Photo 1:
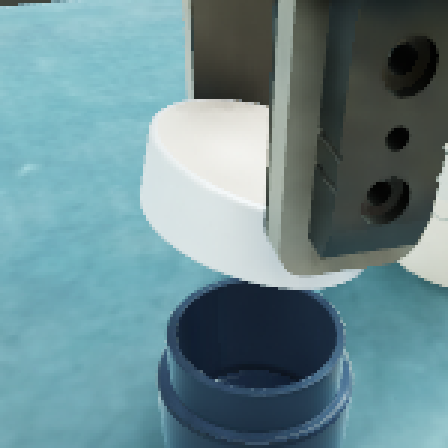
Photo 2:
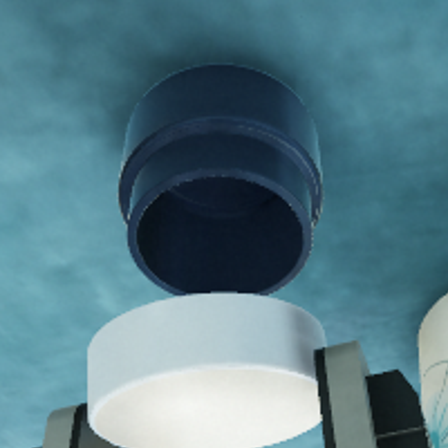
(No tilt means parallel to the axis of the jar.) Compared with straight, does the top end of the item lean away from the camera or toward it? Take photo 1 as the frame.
away
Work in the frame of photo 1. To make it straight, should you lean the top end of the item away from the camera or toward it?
toward
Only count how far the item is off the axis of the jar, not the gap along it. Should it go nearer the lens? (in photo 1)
No
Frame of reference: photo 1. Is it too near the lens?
Yes
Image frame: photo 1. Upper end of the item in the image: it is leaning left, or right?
right
